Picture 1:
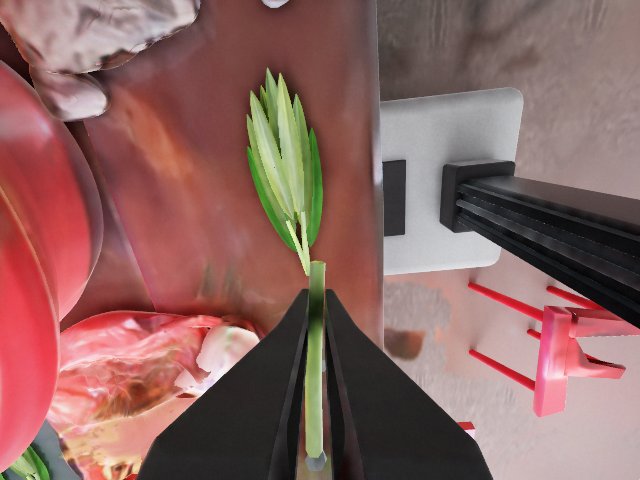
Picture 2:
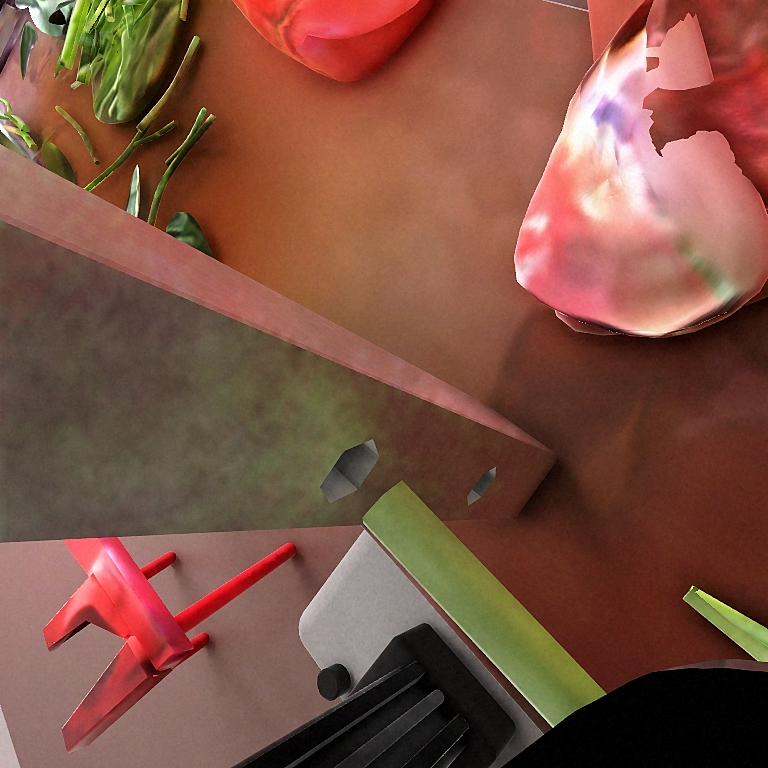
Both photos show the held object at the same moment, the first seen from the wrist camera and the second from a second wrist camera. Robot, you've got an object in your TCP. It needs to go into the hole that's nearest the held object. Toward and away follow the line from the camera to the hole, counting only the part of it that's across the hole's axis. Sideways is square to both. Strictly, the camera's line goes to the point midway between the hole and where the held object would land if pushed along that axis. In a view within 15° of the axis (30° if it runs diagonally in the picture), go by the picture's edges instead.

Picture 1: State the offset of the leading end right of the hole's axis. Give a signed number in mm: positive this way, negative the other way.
0
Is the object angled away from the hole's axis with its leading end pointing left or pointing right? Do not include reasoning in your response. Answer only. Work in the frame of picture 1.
Left
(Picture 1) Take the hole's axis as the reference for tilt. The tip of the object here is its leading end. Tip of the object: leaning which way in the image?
Left
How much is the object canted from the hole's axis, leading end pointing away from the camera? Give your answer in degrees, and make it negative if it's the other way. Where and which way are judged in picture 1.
-9
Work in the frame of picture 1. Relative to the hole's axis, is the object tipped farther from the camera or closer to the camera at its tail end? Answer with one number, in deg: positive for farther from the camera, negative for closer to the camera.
9
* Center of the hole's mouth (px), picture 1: (315, 459)
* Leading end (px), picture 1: (314, 450)
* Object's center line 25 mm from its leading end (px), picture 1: (315, 402)
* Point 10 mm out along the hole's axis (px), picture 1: (312, 445)
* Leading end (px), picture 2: (381, 501)
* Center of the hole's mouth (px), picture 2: (351, 471)
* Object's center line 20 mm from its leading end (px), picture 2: (494, 626)
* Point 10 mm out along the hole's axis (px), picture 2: (402, 519)
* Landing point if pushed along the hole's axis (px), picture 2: (351, 472)
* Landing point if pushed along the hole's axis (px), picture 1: (316, 458)
